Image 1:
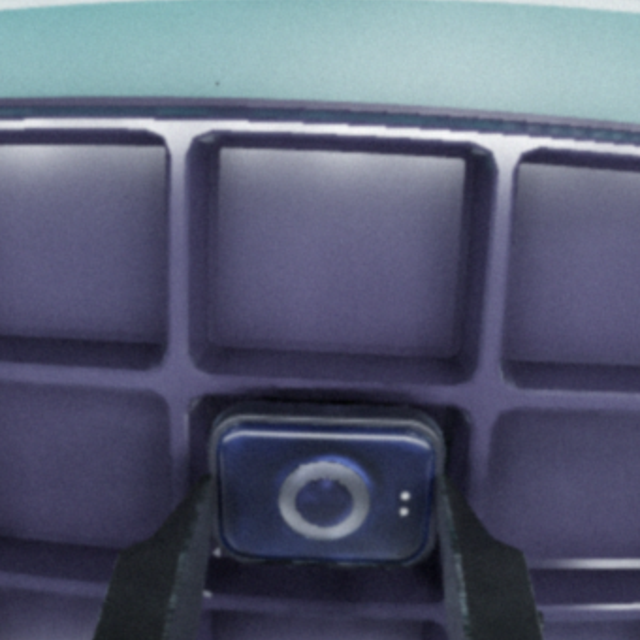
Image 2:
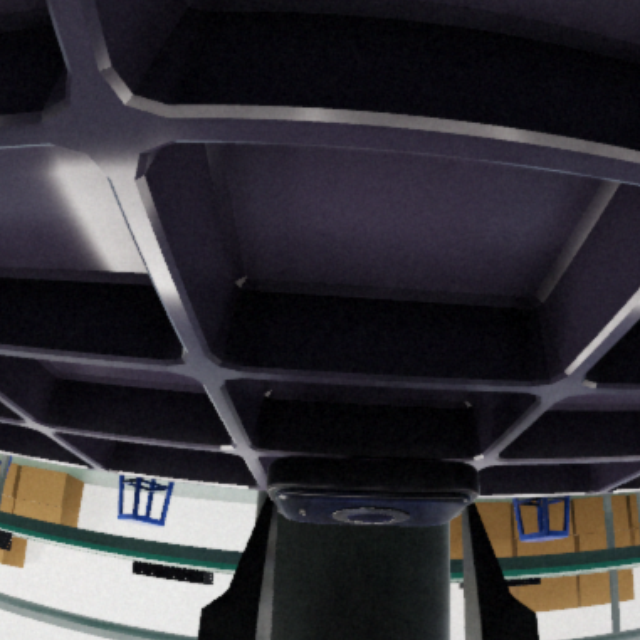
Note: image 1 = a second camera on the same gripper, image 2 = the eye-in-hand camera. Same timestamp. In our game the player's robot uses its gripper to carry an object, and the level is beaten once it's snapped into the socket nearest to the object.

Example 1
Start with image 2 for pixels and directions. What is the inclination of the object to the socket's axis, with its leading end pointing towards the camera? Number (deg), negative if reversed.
-3
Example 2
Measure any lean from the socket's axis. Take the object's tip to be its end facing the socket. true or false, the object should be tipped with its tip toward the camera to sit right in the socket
true
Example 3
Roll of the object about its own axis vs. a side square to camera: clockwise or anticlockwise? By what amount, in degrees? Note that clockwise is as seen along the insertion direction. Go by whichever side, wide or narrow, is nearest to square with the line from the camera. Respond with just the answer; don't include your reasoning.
4° clockwise
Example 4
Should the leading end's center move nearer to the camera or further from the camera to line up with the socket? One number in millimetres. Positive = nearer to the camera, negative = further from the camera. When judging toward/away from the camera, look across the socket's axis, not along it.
12.3
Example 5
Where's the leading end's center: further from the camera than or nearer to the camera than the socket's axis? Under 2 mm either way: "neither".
Further
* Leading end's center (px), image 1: (325, 479)
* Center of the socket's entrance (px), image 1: (325, 508)
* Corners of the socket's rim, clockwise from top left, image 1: (185, 392), (476, 406), (452, 608), (190, 595)
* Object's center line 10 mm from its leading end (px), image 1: (324, 501)
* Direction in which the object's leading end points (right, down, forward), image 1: [0.03, -0.32, 0.95]
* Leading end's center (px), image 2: (371, 478)
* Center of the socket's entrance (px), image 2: (374, 430)
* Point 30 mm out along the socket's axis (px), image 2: (372, 552)
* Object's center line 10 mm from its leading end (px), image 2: (370, 515)
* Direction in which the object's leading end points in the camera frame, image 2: [0.00, -0.84, 0.55]
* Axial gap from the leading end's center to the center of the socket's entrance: 9.5 mm
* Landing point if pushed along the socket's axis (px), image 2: (371, 444)
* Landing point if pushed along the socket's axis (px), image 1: (326, 462)
